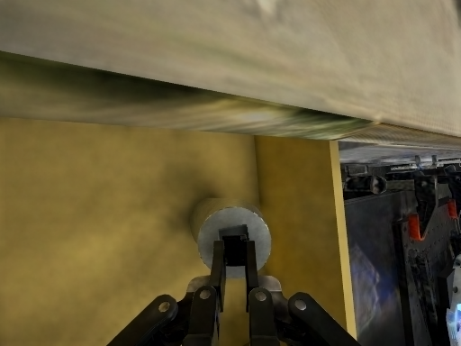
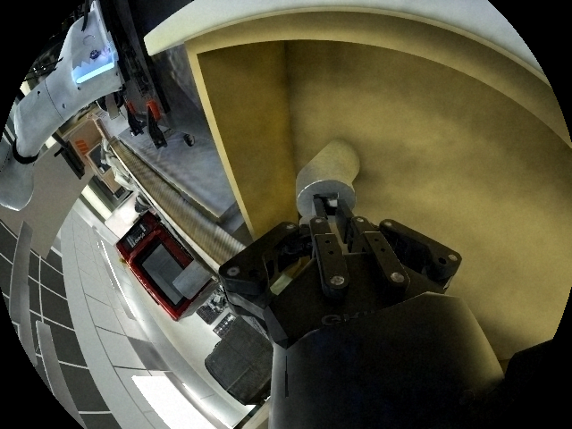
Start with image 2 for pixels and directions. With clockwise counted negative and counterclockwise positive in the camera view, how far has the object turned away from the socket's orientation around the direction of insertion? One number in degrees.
-9°
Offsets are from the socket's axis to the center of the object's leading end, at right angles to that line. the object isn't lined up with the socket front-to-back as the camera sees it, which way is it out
forward, toward the camera
